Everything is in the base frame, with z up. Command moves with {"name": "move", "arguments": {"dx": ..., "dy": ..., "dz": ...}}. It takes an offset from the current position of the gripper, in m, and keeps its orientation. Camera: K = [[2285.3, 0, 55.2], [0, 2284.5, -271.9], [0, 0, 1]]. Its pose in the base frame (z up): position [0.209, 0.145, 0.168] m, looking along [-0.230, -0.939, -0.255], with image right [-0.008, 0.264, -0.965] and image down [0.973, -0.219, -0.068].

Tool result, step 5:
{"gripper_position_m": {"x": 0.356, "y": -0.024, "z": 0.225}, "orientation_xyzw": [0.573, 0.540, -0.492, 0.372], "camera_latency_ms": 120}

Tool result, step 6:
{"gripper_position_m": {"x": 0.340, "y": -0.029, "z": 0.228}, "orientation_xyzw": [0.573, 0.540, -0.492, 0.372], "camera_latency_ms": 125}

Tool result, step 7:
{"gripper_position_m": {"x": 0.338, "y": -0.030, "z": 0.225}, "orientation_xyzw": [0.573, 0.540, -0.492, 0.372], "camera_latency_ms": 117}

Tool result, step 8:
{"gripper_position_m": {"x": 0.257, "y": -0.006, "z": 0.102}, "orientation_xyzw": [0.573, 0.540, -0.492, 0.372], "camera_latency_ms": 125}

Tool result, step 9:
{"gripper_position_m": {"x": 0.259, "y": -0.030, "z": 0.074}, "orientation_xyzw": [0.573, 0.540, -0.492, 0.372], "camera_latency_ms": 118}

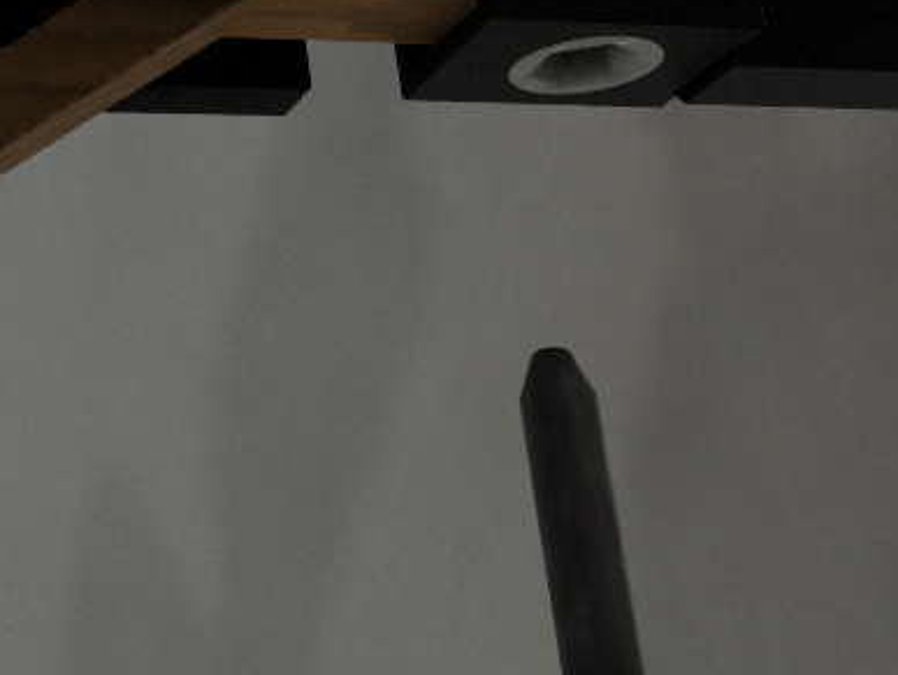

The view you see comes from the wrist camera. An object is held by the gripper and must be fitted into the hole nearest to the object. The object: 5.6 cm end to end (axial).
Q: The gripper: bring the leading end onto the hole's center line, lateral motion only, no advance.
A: {"name": "move", "arguments": {"dx": 0.000, "dy": 0.000, "dz": -0.009}}
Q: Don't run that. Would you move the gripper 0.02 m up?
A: {"name": "move", "arguments": {"dx": 0.000, "dy": 0.000, "dz": 0.020}}
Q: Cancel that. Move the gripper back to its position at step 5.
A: {"name": "move", "arguments": {"dx": 0.097, "dy": 0.006, "dz": 0.151}}
